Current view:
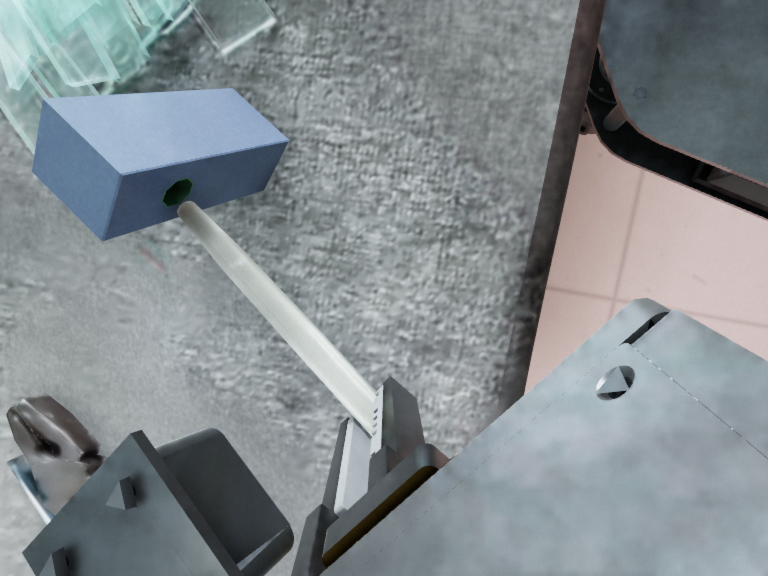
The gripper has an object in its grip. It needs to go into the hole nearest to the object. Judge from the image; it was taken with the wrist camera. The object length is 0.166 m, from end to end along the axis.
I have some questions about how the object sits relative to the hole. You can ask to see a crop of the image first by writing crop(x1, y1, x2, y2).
crop(130, 160, 230, 260)
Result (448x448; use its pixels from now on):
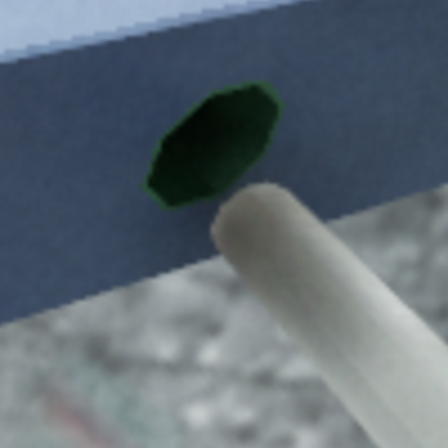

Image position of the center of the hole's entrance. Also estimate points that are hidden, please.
(214, 146)

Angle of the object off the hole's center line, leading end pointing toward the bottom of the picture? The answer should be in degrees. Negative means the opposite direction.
-3

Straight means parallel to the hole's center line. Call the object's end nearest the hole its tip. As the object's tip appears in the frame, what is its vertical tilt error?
Tip tilted up

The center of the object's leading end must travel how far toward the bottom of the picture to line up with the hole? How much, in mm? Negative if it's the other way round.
-1.9

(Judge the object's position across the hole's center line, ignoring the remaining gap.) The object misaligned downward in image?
Yes

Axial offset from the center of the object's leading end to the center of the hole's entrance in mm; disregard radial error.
1.1 mm

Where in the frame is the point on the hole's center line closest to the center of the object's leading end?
(224, 155)

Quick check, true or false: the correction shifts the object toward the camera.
True

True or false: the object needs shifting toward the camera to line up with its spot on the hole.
True

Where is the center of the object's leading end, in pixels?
(245, 211)

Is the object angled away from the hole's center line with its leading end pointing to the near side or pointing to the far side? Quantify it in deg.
far side, 2 degrees

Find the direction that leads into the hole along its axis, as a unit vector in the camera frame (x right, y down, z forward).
[-0.73, -0.68, 0.10]

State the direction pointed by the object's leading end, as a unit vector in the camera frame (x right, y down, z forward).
[-0.69, -0.71, 0.14]

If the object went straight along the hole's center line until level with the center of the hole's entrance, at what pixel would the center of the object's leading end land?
(235, 201)
